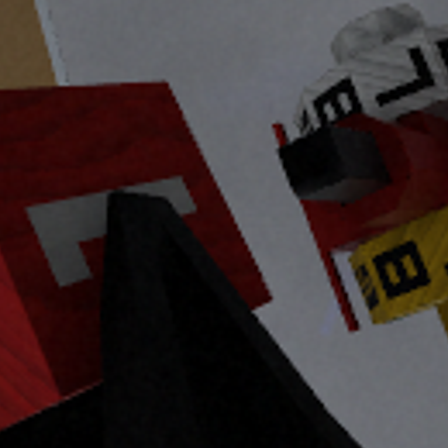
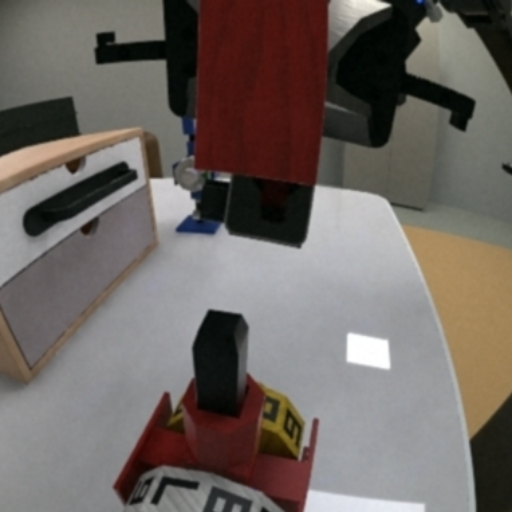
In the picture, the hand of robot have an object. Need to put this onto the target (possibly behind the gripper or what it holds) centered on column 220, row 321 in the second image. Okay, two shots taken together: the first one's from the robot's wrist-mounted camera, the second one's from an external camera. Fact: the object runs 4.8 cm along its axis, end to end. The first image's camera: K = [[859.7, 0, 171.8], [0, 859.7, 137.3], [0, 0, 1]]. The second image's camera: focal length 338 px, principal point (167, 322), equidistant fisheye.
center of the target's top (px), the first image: (302, 159)
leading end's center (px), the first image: (179, 211)
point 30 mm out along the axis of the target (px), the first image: (223, 148)
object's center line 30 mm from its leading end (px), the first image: (53, 243)
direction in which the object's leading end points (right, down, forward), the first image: [0.60, -0.08, 0.80]
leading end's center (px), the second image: (263, 166)
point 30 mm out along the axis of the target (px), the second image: (214, 201)
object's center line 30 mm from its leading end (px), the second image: (271, 29)
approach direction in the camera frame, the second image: [0.12, 0.78, 0.61]
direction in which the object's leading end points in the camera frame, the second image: [-0.02, 0.84, 0.54]
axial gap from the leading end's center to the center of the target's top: 35.8 mm
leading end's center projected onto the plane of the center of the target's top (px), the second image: (260, 307)
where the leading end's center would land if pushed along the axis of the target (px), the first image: (279, 213)

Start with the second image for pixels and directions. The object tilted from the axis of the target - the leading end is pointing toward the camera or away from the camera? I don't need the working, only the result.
toward

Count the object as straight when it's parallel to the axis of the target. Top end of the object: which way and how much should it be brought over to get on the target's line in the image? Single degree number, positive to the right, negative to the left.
-6.9°

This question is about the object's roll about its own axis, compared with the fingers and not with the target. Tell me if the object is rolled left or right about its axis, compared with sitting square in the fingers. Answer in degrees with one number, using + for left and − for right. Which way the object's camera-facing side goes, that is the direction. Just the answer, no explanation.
0.1

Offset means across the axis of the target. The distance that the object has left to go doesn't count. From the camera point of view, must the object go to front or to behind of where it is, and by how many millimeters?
To front, 6.0 mm

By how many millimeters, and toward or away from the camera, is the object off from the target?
6.0 mm away from the camera.

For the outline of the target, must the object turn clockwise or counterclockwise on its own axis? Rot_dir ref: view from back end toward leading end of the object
clockwise
